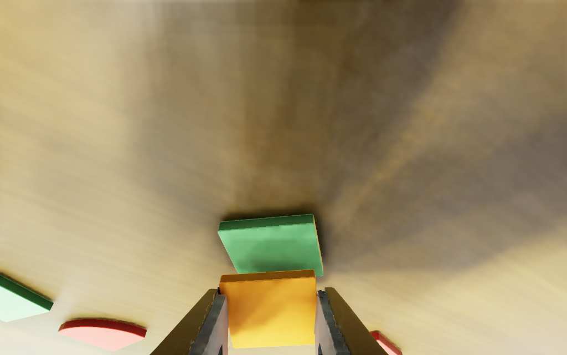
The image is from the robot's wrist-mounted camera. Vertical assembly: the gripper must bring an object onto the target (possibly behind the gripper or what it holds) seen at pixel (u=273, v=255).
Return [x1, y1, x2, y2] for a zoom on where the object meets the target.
[140, 145, 350, 355]
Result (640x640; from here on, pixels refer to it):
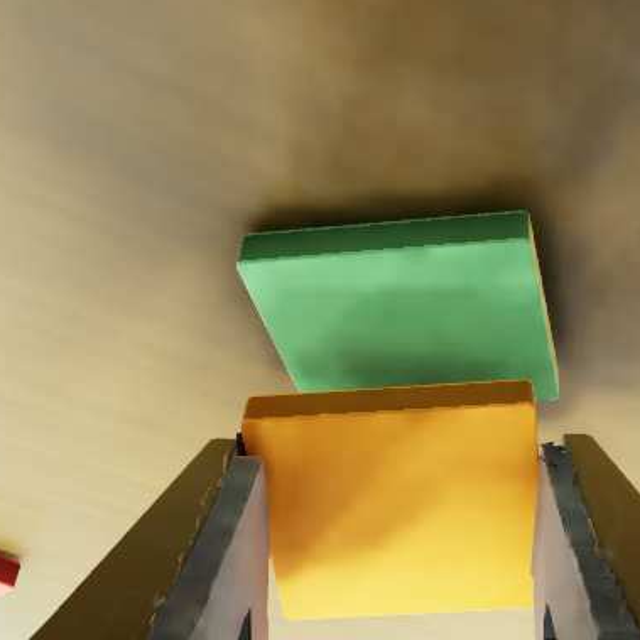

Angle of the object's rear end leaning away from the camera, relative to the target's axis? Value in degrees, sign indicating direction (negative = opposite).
-18

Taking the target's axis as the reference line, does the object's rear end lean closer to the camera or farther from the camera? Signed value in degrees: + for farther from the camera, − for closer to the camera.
-18

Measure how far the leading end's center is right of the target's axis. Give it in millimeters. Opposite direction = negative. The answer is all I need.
0

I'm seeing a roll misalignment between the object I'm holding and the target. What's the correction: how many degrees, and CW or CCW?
5° CCW

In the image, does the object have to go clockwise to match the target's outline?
No.

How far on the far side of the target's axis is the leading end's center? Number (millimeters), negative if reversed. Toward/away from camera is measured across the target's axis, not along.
11

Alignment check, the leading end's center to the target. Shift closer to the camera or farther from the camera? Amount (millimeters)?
Closer, 11 mm

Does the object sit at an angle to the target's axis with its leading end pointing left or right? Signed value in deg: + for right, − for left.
0

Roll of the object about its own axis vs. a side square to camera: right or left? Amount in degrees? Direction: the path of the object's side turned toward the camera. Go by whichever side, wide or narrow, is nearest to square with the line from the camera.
Left, 8 degrees

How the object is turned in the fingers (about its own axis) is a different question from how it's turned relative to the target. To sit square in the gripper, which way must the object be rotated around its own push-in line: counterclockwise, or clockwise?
It must be rotated clockwise, by 6 degrees.

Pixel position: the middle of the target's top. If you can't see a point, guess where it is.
(407, 337)

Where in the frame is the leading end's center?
(403, 491)

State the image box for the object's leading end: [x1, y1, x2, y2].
[245, 377, 545, 591]

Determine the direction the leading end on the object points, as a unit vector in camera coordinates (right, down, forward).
[0.01, -0.45, 0.89]

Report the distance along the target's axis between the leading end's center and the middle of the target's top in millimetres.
9 mm

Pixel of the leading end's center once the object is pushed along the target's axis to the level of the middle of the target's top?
(408, 401)
